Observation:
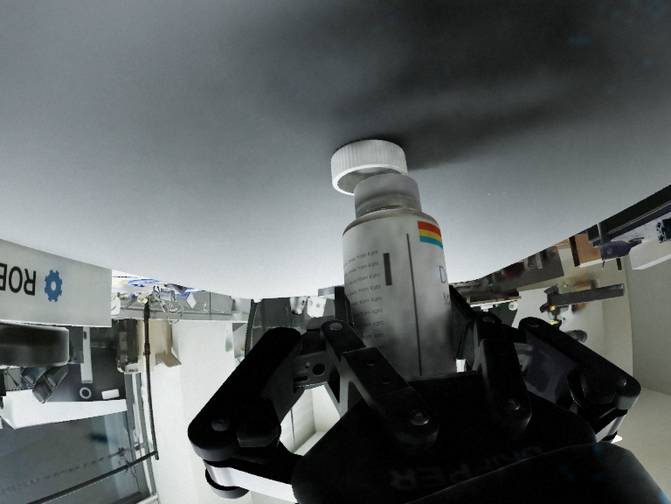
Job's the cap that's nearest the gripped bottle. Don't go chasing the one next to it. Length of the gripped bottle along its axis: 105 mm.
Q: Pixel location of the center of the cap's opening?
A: (370, 181)

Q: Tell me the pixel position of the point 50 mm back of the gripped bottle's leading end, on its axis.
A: (395, 281)

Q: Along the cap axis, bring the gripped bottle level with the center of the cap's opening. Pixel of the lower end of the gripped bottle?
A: (385, 185)

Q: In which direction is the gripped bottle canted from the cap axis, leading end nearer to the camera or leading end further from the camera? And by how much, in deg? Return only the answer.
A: further, 7 deg

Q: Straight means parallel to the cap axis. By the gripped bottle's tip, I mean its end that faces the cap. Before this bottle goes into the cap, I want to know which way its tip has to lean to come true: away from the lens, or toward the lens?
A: Toward the lens

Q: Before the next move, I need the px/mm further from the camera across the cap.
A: 0.8

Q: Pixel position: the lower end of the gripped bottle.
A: (386, 190)

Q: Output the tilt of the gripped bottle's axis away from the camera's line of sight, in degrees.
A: 61 deg

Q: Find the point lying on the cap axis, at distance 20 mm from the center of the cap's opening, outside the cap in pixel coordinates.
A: (374, 218)

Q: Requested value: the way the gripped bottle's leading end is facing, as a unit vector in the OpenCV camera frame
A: [-0.04, -0.94, 0.33]

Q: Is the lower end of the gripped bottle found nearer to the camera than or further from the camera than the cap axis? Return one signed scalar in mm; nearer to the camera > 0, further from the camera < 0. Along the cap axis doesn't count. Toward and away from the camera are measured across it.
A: -7.1

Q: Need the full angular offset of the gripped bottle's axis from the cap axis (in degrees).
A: 7 deg
